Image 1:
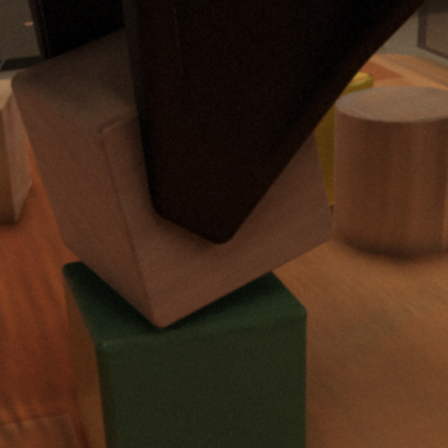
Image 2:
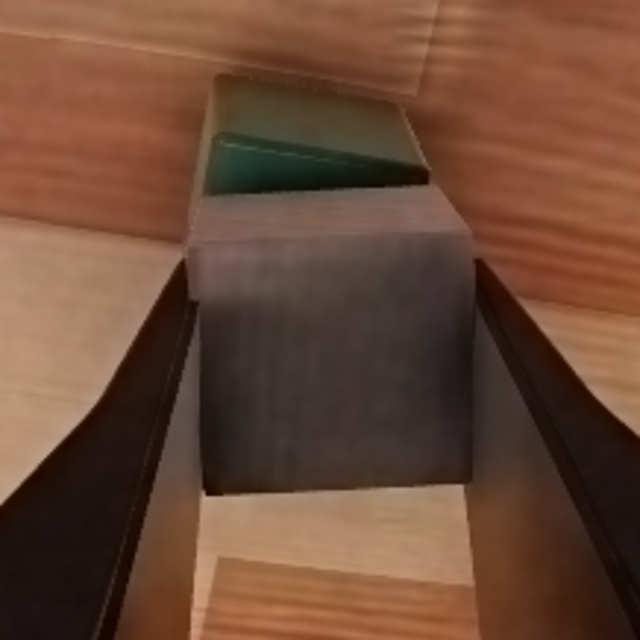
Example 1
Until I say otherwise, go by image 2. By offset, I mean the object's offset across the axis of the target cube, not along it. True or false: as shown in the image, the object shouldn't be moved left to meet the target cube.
False
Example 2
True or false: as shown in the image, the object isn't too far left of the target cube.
True
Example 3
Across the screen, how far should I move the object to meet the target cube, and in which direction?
1.9 mm to the left
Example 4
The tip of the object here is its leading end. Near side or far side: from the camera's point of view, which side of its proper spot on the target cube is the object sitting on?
Far side
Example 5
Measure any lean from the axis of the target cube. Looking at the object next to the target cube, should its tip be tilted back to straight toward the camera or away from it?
Its tip should be tilted back toward the camera.
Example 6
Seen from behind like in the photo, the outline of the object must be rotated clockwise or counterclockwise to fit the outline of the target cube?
clockwise
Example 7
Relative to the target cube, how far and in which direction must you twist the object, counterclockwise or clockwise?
Twist it 13° clockwise.
